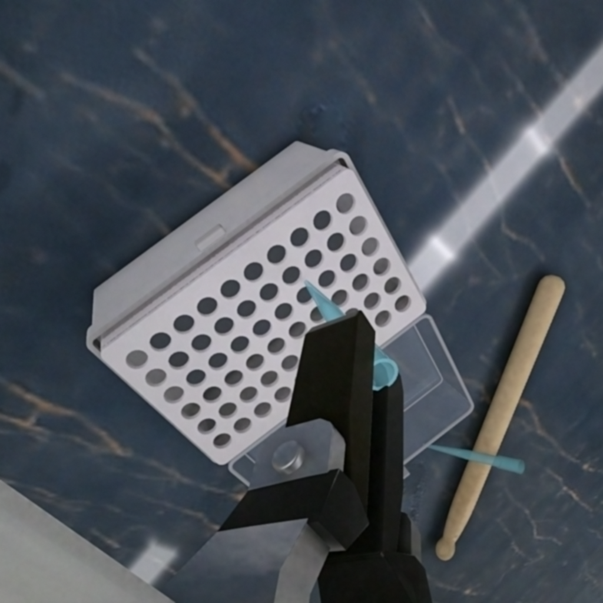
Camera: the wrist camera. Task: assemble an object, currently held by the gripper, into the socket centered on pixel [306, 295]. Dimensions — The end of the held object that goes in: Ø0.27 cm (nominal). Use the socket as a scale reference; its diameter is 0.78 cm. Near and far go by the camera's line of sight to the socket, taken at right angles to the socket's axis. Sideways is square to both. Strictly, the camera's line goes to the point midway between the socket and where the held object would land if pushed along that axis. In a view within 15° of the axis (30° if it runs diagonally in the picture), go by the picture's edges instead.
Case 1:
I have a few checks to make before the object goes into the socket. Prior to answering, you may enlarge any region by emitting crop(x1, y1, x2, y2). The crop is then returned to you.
crop(260, 240, 360, 340)
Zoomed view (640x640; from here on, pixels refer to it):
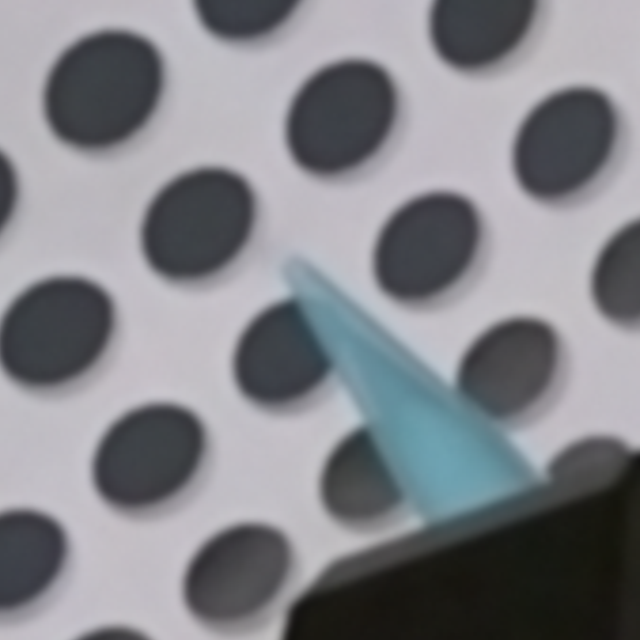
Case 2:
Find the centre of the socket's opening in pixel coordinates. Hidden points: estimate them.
(294, 357)
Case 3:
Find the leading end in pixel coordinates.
(293, 267)
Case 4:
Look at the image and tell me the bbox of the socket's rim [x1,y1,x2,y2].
[233, 298, 354, 416]
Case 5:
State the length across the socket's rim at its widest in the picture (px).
129 px
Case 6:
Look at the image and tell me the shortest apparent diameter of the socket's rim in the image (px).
110 px
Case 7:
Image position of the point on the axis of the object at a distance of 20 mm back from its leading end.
(399, 395)
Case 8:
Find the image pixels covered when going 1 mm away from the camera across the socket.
14.3
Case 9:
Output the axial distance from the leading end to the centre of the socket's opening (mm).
1 mm
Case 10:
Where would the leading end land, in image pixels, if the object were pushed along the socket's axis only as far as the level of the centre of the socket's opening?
(285, 258)
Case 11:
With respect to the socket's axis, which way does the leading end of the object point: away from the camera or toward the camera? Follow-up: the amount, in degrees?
away, 3 deg
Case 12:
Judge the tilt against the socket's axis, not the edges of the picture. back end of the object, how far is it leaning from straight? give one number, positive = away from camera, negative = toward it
-3°
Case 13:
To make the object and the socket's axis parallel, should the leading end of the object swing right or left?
left
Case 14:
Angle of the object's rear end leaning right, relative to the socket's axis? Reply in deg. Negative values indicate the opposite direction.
-2
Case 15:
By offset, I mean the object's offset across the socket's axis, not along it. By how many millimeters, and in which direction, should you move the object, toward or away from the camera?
5 mm away from the camera
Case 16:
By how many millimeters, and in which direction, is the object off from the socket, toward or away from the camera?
5 mm toward the camera
